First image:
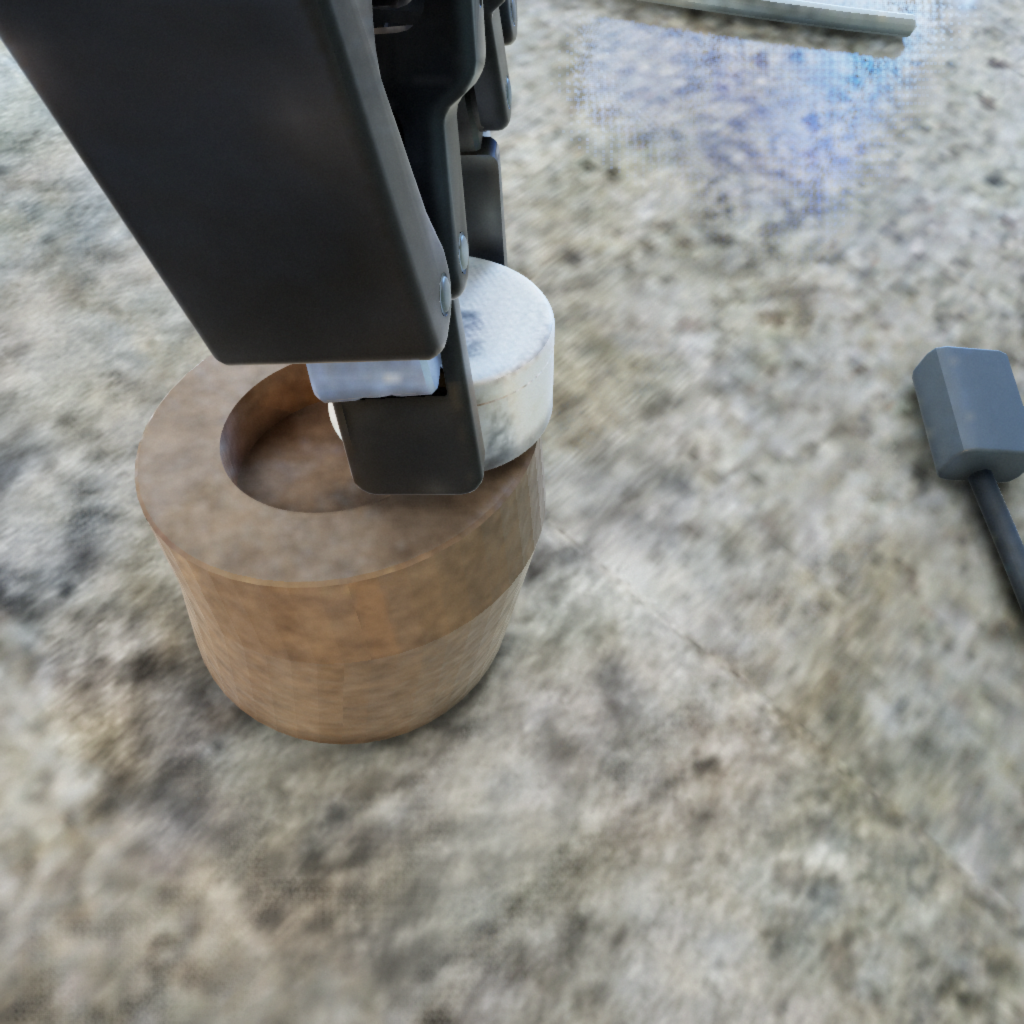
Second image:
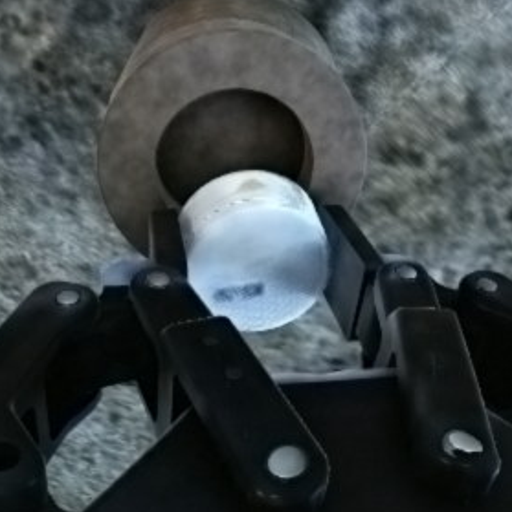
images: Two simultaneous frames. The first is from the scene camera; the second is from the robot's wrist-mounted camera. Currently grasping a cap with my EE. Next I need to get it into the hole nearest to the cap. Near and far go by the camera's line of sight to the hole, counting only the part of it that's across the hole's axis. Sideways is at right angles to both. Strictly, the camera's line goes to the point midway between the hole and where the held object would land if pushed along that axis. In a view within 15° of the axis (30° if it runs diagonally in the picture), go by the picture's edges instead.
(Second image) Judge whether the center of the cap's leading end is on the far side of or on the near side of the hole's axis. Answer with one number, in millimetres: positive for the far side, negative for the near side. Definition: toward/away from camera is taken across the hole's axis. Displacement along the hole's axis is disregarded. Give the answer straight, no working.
19.5

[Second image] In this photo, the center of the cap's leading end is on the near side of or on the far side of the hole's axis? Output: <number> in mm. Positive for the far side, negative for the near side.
19.5

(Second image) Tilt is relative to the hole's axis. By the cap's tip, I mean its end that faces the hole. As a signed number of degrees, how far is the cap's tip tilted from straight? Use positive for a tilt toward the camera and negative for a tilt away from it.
+6°

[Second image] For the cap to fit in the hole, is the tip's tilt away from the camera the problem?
No
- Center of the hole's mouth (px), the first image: (337, 425)
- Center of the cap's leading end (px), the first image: (441, 400)
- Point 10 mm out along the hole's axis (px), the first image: (326, 384)
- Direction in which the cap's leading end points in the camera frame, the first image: [-0.03, 0.69, 0.72]
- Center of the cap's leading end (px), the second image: (246, 235)
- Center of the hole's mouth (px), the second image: (235, 166)
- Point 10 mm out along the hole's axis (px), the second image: (239, 180)
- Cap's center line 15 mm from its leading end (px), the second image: (255, 265)
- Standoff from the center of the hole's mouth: 2.6 mm
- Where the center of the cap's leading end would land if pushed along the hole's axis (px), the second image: (245, 230)
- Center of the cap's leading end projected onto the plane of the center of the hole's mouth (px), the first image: (442, 411)
